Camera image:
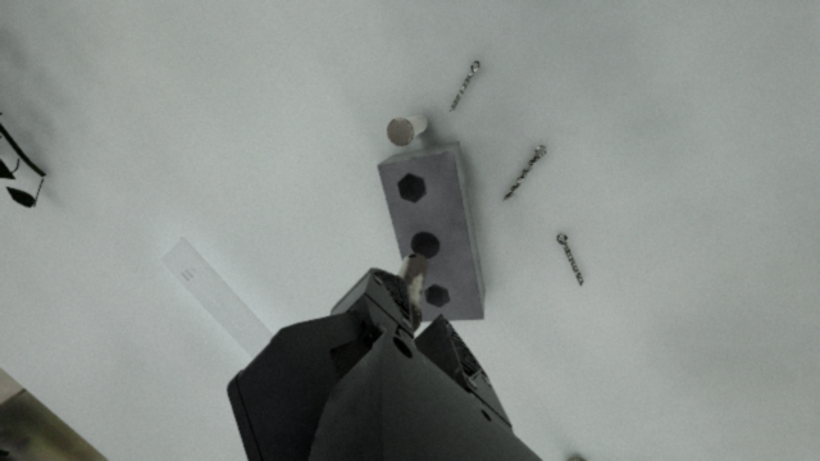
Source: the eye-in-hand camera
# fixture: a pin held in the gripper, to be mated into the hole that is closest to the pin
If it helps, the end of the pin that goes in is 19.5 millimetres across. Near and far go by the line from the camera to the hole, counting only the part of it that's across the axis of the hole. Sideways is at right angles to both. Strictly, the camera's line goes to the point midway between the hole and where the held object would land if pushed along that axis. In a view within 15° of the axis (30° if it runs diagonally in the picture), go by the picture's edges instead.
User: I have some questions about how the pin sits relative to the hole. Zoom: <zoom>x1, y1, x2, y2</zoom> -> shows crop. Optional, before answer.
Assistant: <zoom>350, 190, 480, 320</zoom>
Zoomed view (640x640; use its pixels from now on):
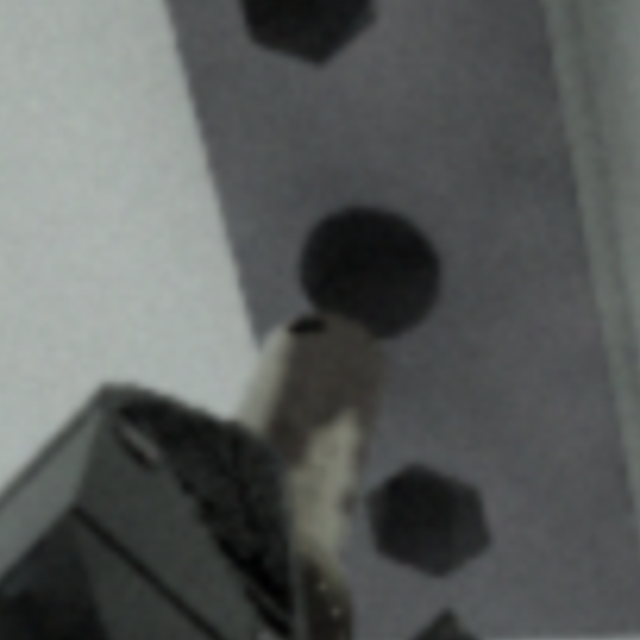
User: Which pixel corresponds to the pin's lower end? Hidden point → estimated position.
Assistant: [324, 372]
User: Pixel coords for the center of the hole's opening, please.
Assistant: [369, 274]
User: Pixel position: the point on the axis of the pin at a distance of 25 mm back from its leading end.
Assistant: [294, 454]
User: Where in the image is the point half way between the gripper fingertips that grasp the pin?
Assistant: [249, 582]
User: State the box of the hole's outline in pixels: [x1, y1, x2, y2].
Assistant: [298, 207, 441, 338]
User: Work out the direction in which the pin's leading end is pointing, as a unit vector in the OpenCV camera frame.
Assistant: [0.18, -0.34, 0.92]
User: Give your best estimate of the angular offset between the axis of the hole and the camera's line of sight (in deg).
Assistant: 28°
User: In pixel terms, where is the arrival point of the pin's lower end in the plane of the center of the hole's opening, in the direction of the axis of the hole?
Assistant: [364, 281]
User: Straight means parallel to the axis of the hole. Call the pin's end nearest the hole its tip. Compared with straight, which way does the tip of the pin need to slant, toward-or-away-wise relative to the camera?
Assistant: Toward the camera
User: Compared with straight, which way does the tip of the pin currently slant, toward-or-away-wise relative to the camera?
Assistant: Away from the camera
